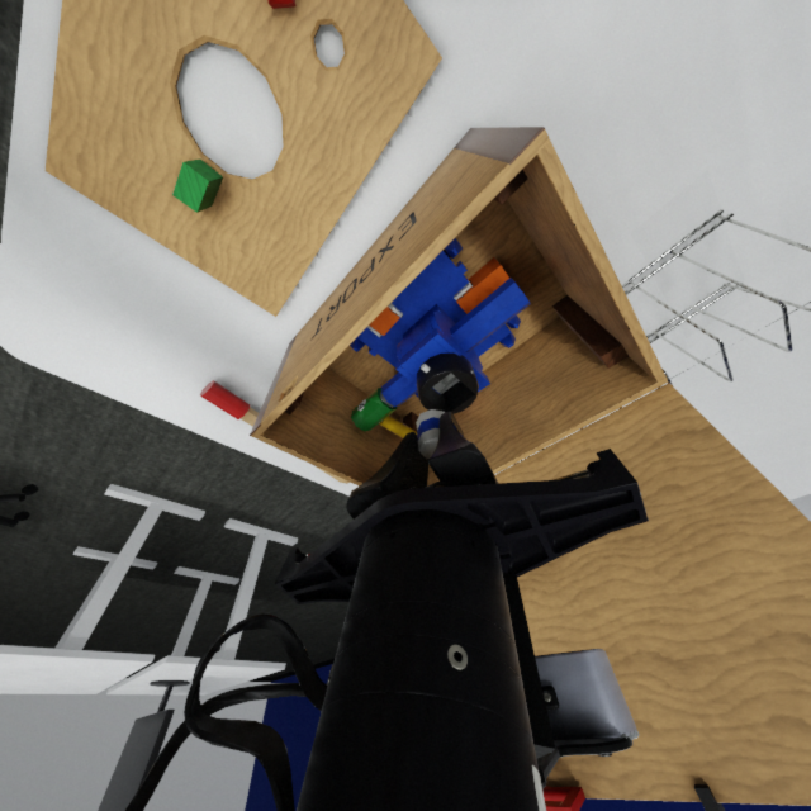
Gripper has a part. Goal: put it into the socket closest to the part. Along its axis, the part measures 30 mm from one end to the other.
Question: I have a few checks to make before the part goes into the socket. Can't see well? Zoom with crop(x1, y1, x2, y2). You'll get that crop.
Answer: crop(360, 330, 530, 500)
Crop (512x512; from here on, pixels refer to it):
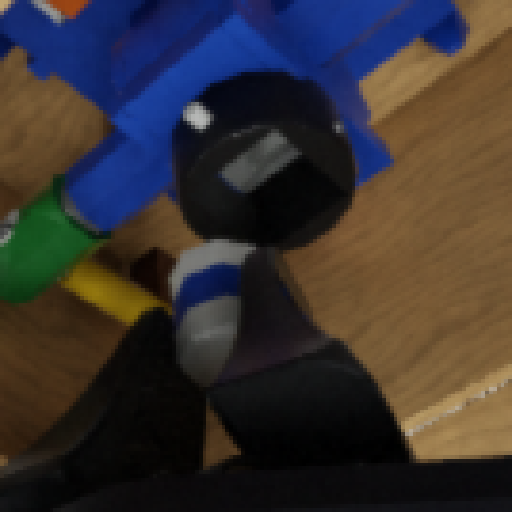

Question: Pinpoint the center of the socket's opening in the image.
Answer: (269, 195)

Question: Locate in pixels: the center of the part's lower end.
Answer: (218, 268)

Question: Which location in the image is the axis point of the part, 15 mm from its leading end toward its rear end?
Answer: (224, 313)

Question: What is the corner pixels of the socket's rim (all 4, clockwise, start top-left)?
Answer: (187, 195), (275, 129), (349, 194), (263, 253)

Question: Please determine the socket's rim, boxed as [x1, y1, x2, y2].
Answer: [187, 129, 349, 253]

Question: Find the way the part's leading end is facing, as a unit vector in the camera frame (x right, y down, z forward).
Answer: [-0.03, -0.68, 0.74]

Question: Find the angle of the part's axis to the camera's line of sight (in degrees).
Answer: 46

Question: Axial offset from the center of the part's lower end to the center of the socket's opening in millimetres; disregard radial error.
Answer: 18.2 mm

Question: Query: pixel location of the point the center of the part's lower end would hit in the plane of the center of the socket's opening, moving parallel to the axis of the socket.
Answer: (209, 218)

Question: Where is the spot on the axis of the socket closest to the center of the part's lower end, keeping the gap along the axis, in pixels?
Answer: (281, 244)
